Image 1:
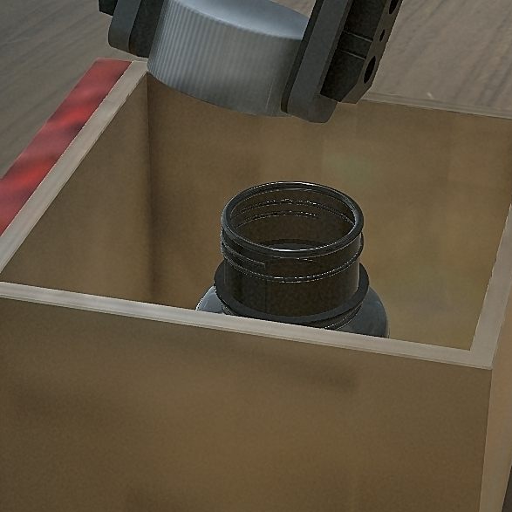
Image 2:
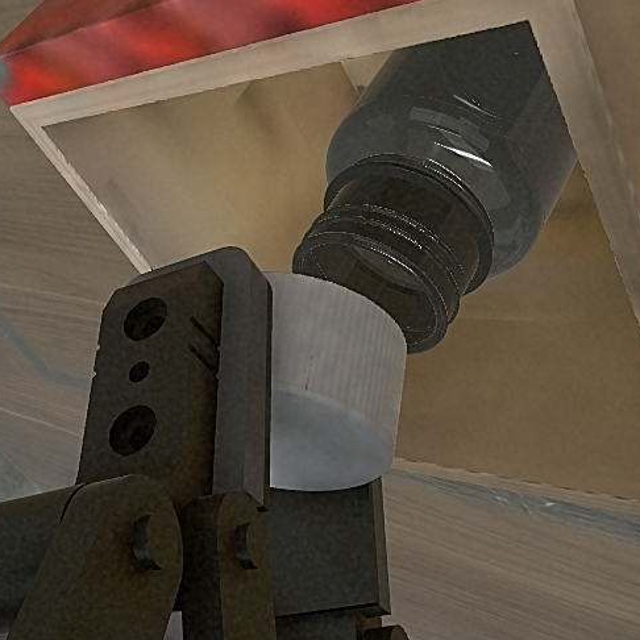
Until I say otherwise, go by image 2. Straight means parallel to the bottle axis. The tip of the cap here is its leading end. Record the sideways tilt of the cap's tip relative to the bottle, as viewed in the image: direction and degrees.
Left, 19°
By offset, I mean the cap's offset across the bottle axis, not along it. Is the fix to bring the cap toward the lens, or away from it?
Away from the lens, 18.7 mm.
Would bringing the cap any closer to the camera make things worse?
Yes
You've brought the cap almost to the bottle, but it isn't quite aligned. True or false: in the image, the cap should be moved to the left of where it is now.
False
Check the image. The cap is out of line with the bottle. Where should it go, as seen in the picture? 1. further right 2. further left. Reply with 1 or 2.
1
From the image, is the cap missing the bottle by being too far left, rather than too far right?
Yes
